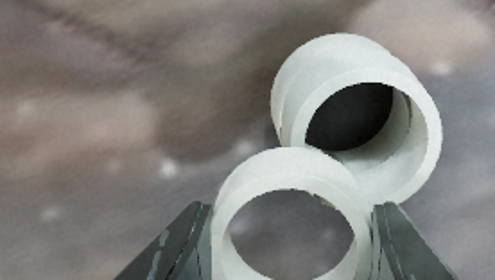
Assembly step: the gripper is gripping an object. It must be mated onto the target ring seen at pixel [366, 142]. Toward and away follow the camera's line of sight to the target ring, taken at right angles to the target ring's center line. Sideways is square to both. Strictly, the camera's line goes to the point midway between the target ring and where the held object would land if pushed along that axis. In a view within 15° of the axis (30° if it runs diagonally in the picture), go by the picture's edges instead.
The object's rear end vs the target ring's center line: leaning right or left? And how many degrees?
left, 7.4°

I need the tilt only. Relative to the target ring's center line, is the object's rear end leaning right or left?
left

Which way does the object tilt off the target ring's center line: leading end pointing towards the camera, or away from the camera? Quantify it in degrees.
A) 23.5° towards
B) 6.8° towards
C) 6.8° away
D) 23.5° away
C

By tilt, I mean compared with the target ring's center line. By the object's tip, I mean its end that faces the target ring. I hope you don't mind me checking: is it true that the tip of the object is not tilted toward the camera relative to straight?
Yes

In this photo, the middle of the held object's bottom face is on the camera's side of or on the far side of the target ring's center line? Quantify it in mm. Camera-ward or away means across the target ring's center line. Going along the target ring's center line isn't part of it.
far side, 5.2 mm

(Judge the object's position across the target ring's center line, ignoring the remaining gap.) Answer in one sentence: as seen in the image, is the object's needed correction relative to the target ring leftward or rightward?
Its needed correction is rightward.

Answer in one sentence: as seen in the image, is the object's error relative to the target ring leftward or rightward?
Its error is leftward.
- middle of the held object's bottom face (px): (291, 222)
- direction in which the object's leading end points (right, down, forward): [0.03, -0.16, 0.99]
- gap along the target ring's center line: 3.2 mm
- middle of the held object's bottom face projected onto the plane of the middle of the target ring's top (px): (288, 211)
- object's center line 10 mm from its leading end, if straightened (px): (302, 257)
